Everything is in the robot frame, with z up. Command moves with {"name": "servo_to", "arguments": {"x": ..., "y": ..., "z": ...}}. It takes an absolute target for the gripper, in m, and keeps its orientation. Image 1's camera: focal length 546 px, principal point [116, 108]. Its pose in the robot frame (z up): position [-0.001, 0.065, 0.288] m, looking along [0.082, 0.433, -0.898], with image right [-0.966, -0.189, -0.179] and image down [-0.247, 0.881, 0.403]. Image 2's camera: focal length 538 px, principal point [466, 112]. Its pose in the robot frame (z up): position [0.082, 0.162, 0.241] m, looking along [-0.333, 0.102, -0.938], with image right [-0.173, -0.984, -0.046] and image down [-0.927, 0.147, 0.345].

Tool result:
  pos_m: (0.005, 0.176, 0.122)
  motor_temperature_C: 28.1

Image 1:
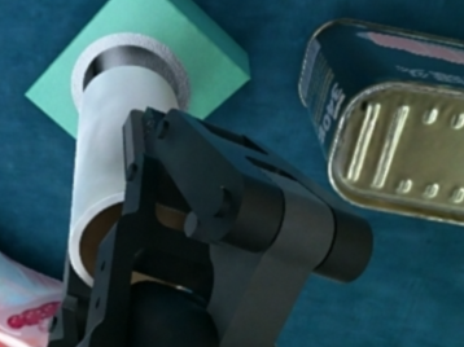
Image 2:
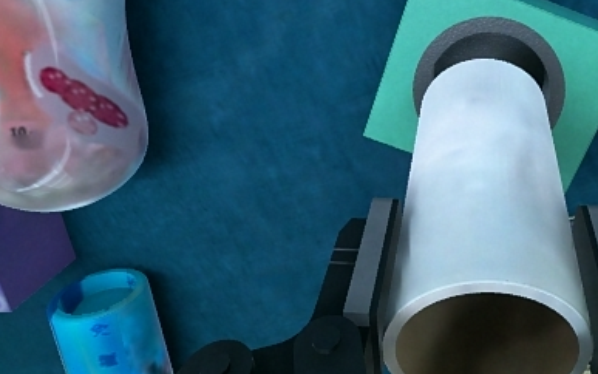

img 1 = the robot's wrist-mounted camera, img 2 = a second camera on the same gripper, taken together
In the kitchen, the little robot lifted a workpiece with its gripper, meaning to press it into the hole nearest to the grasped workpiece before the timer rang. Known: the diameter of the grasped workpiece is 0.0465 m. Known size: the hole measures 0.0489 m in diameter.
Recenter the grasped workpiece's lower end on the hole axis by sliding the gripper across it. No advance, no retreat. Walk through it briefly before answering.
Now at (0.005, 0.176, 0.122)
Move by (0.003, -0.002, 0.000)
x: 0.005 + 0.003 = 0.008
y: 0.176 - 0.002 = 0.174
z: 0.122 + 0.000 = 0.122
Answer: {"name": "servo_to", "arguments": {"x": 0.008, "y": 0.174, "z": 0.122}}

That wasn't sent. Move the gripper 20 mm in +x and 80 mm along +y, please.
{"name": "servo_to", "arguments": {"x": 0.025, "y": 0.256, "z": 0.122}}
